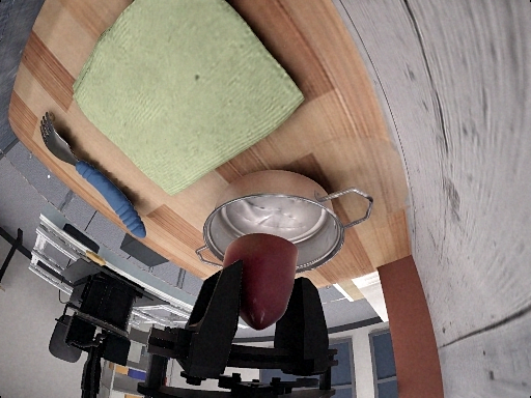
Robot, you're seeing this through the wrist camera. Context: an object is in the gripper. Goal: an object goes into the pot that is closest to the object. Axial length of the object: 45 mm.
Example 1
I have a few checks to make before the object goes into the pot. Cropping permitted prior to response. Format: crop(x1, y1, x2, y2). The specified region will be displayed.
crop(110, 30, 430, 350)
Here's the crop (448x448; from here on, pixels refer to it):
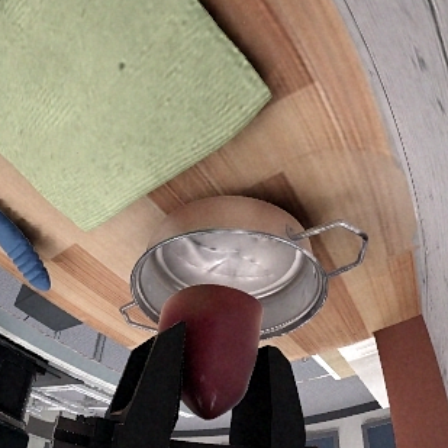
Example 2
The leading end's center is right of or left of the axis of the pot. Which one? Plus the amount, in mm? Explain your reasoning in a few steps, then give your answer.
Leading end at (211, 312), pot at (227, 301)
Gap along the axis ≈ 18.6 mm
Pushed straight in, it lands at (213, 276)
Its miss has a component of 15.2 px left
Scale that way ≈ 2.16 px/mm
Offset = 15.2 / 2.16 = 7.0 mm
So: left, 7.0 mm
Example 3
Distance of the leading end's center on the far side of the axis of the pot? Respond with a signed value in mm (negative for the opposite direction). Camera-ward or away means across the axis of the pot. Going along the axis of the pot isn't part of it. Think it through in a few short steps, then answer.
Leading end at (211, 312), pot at (227, 301)
Gap along the axis ≈ 18.6 mm
Pushed straight in, it lands at (213, 276)
Its miss has a component of 25.0 px closer to the camera
Scale that way ≈ 1.23 px/mm
Offset = 25.0 / 1.23 = 20.3 mm
So: -20.3
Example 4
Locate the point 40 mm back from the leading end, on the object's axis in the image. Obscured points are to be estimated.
(209, 409)
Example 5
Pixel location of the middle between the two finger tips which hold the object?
(212, 342)
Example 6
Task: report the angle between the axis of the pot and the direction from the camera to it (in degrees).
57 degrees
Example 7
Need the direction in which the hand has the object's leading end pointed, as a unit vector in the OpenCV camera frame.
[0.01, -0.71, 0.70]
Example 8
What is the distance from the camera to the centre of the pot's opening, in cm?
15.7 cm
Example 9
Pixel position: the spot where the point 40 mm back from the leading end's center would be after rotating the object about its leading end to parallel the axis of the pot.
(207, 409)
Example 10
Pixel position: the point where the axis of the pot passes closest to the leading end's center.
(227, 335)
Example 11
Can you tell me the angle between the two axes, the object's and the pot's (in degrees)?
1 degree
